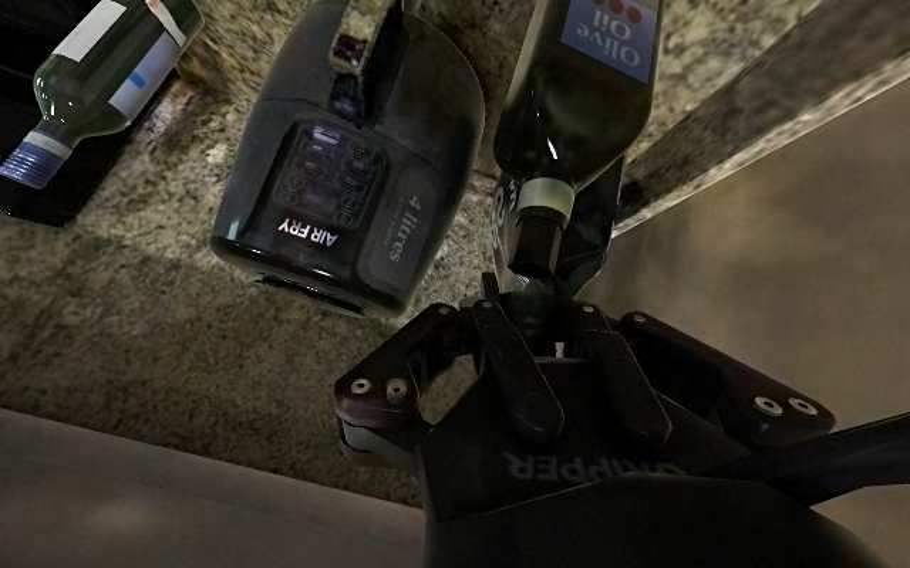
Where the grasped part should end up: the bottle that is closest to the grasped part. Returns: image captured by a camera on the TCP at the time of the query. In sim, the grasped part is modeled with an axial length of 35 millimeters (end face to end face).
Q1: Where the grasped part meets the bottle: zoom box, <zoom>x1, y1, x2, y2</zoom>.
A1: <zoom>450, 220, 600, 370</zoom>
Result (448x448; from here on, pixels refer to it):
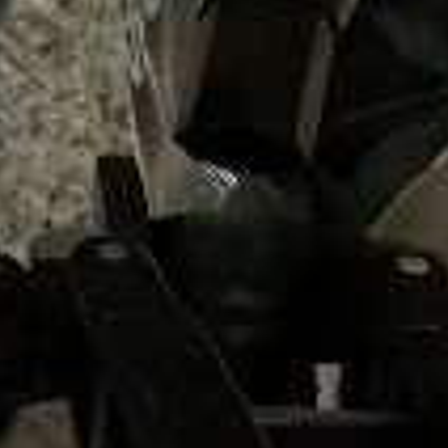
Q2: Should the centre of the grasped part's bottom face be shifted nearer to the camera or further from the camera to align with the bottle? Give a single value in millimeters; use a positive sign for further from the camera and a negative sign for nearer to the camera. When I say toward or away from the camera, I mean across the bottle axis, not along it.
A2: 3.4
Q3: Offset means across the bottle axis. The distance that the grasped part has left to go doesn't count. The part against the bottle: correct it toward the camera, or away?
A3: away
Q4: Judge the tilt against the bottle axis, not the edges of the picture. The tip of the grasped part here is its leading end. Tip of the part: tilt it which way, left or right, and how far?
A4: 13° to the right
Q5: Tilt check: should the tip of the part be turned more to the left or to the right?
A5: right
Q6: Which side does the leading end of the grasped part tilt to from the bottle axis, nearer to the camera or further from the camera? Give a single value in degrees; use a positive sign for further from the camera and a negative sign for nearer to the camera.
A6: 0
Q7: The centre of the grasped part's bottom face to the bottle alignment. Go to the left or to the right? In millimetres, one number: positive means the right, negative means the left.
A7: 0.3
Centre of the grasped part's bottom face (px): (218, 236)
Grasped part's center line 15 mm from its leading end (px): (220, 320)
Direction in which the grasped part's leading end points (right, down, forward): [0.05, -0.95, 0.32]
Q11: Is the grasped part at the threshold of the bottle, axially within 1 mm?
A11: No
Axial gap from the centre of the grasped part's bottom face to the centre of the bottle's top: 18.1 mm
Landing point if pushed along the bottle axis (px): (239, 143)
